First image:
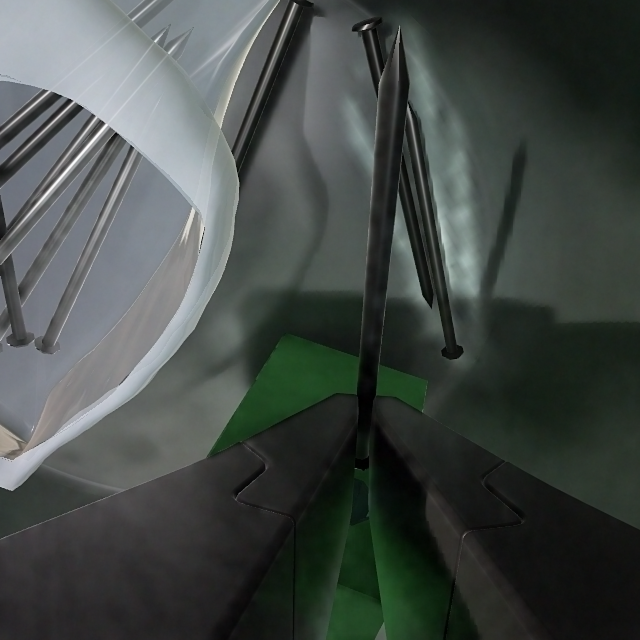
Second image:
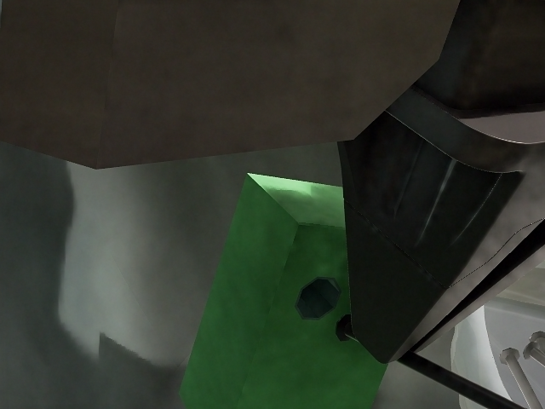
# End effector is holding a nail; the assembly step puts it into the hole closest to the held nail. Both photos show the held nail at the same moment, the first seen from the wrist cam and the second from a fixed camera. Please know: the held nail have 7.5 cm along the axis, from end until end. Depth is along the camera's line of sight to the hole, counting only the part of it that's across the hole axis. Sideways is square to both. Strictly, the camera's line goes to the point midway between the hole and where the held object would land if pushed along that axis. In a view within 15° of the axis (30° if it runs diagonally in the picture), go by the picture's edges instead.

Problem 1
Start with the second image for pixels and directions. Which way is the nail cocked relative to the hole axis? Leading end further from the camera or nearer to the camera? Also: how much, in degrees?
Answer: 0°
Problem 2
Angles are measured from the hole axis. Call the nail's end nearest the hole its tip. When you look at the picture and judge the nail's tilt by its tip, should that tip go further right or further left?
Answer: The tip should go further right.
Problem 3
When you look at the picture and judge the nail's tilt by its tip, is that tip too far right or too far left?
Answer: The tip is too far left.
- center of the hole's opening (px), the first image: (346, 498)
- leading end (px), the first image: (360, 457)
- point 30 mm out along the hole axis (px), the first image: (387, 387)
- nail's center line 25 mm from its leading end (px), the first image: (368, 369)
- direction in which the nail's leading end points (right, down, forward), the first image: [0.00, 0.73, 0.68]
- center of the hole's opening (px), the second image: (318, 298)
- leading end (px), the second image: (344, 326)
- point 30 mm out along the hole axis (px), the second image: (385, 372)
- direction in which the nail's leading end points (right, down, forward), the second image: [-0.60, -0.22, 0.77]
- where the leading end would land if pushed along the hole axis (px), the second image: (319, 298)
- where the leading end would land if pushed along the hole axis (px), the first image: (345, 497)
